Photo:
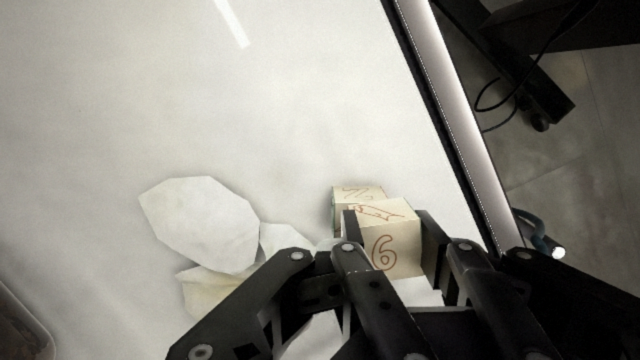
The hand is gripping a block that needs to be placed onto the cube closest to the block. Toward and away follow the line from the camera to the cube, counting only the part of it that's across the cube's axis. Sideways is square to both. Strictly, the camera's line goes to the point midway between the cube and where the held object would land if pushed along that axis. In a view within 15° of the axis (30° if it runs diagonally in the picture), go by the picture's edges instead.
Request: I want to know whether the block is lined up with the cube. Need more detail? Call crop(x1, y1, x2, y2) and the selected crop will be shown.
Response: crop(310, 140, 490, 320)
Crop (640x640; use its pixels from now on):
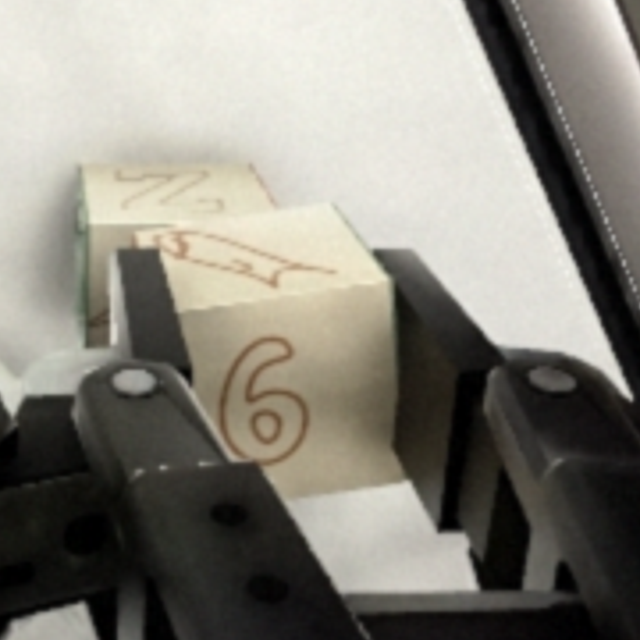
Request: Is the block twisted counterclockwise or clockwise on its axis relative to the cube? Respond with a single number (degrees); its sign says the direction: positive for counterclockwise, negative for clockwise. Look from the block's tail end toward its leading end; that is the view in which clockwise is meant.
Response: 9
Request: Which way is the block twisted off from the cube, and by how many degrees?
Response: Counterclockwise, 9°
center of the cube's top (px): [183, 311]
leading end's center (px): [242, 306]
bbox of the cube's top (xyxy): [82, 220, 288, 398]
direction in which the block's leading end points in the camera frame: [-0.01, -0.28, 0.96]
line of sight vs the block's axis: 26°
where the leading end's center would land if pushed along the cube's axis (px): [240, 301]
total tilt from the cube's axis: 0°
